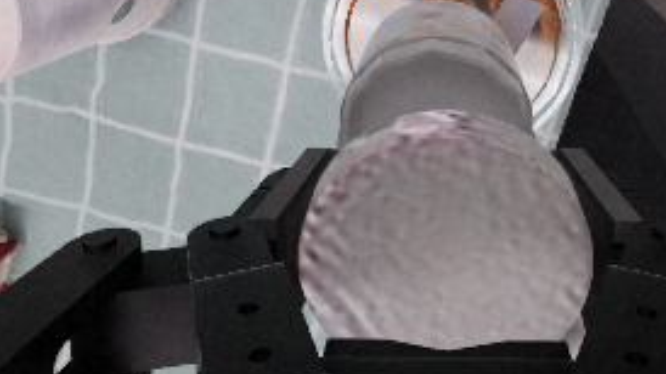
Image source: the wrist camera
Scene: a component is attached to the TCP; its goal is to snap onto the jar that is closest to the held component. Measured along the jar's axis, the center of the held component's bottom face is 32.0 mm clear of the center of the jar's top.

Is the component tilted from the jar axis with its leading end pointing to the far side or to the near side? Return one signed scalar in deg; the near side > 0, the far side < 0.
-1

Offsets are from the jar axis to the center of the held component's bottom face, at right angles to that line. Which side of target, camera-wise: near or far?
Far.

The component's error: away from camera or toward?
Away from the camera.

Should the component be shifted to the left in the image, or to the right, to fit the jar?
It should be shifted to the left.
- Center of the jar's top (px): (435, 143)
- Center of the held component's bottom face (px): (444, 234)
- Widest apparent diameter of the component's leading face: 274 px
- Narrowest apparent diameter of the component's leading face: 234 px
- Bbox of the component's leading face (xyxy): [308, 110, 582, 344]
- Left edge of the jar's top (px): (336, 140)
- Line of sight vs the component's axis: 35 deg
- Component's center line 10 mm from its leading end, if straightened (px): (444, 267)
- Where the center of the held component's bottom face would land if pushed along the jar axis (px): (444, 153)
